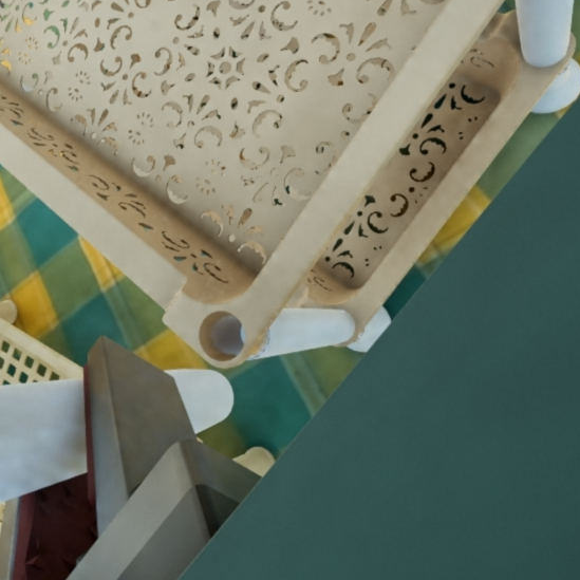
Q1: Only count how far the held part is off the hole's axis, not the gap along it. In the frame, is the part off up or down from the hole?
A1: down
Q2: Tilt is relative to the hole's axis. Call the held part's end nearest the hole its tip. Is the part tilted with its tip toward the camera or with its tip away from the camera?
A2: It's tilted 5° with its tip away from the camera.
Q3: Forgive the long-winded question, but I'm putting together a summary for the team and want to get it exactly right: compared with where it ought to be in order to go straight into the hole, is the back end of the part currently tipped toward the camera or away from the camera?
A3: Toward
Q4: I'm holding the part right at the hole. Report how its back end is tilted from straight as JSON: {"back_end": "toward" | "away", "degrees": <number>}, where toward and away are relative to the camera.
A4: {"back_end": "toward", "degrees": 5}
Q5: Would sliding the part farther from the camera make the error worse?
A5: No
